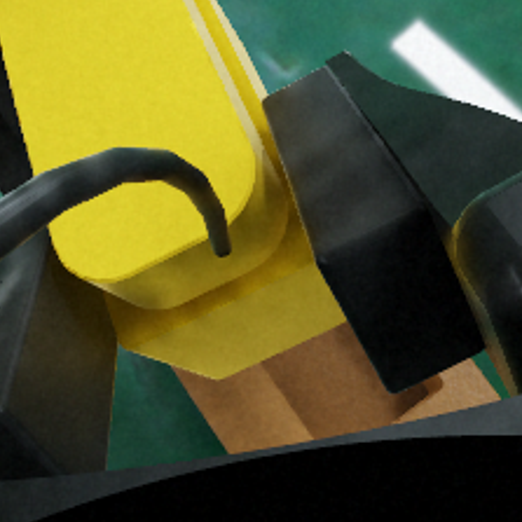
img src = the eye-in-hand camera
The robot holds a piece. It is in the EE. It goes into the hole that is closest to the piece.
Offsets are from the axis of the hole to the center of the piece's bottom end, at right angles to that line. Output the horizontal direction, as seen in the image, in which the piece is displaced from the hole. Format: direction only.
left
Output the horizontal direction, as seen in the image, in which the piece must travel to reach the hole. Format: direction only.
right
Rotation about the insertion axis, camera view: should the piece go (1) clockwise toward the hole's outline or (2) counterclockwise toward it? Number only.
2
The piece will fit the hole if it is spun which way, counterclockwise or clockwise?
counterclockwise
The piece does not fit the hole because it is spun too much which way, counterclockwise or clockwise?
clockwise
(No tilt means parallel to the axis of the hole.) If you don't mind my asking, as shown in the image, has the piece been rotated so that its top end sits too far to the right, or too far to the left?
Its top end sits 13° too far to the left.
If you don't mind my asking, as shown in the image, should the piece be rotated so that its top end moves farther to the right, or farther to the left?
Its top end should move 13° farther to the right.
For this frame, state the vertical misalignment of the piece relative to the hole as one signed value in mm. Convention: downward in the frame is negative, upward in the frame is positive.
+16 mm
